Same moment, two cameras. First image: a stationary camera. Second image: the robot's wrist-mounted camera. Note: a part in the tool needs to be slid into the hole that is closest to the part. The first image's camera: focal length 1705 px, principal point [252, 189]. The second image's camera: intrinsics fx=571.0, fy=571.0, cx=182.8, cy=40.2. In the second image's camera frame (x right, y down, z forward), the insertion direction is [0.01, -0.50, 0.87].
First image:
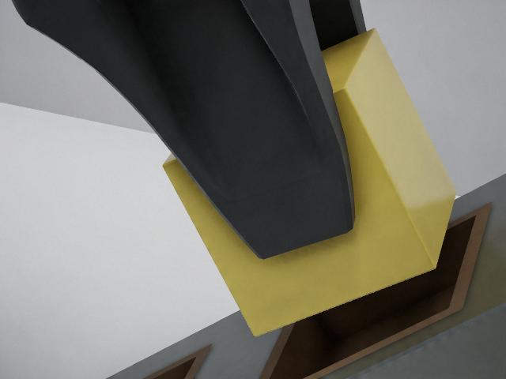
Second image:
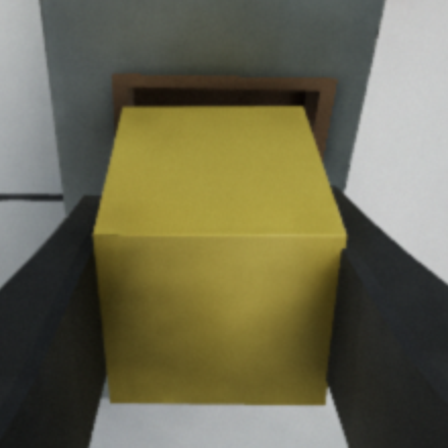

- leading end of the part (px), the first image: [359, 263]
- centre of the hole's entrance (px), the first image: [371, 304]
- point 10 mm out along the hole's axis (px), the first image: [345, 265]
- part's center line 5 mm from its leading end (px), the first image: [348, 242]
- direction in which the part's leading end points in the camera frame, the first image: [0.45, 0.86, 0.24]
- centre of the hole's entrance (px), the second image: [219, 162]
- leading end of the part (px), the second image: [212, 180]
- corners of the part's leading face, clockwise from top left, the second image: [122, 106], [303, 105], [292, 247], [131, 246]
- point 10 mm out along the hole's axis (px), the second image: [220, 191]
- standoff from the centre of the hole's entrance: 8.5 mm
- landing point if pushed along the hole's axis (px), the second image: [211, 156]
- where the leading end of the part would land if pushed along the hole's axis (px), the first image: [381, 295]
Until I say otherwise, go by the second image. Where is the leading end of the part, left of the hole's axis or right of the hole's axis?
left
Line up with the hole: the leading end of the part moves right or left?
right
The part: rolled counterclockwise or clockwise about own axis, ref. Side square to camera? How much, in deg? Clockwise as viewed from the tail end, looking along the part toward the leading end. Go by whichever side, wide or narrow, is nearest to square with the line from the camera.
2° clockwise
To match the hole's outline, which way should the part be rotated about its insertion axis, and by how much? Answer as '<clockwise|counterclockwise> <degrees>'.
clockwise 2
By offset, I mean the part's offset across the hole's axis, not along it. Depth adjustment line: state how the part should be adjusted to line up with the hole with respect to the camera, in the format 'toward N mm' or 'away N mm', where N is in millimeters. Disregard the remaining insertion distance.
away 2.2 mm
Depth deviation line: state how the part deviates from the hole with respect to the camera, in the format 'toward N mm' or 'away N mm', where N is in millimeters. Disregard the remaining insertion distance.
toward 2.2 mm
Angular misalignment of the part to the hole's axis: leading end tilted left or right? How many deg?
0°
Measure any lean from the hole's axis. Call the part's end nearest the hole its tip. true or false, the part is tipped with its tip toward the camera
false
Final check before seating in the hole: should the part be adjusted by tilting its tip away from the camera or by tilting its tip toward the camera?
It should be adjusted by tilting its tip 6° toward the camera.
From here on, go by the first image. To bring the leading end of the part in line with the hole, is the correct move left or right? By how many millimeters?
2.7 mm left
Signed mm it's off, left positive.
-2.7 mm
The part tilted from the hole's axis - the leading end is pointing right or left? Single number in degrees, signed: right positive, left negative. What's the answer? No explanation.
-6
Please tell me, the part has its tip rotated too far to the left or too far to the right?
Too far to the left.
